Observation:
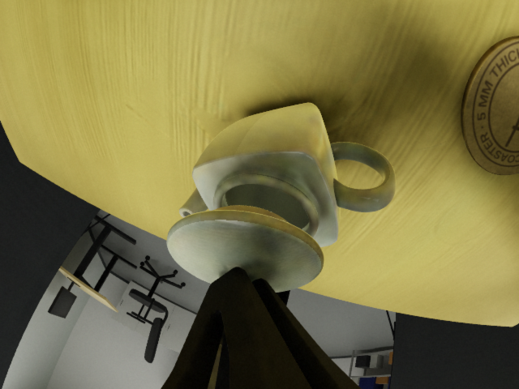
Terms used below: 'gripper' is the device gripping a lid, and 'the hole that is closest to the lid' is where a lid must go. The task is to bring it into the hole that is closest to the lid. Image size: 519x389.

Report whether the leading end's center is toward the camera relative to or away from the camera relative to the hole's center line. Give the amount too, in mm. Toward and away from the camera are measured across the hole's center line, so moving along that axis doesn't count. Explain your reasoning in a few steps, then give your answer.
Leading end at [247, 235], hole at [262, 220]
Gap along the axis ≈ 14.6 mm
Pushed straight in, it lands at [258, 207]
Its miss has a component of 10.2 px toward the camera
Scale that way ≈ 1.45 px/mm
Offset = 10.2 / 1.45 = 7.0 mm
Final answer: 7.0 mm toward
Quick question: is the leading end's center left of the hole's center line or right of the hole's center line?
left
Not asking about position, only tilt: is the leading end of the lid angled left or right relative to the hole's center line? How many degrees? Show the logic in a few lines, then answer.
Leading end at [247, 235]
10 mm back along its center line: [243, 259]
If it were straight, that would be at [239, 258]
The difference has a component of 4.6 px right
At about 2.83 px/mm, that's 4.6 / 2.83 = 1.6 mm
Its tail end leans asin(1.6 / 10) = 9° that way, so its leading end points left
Final answer: 9° left
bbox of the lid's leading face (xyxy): [200, 204, 296, 258]
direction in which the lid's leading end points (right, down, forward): [0.11, -0.73, 0.67]
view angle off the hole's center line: 53°
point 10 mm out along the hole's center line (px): [256, 238]
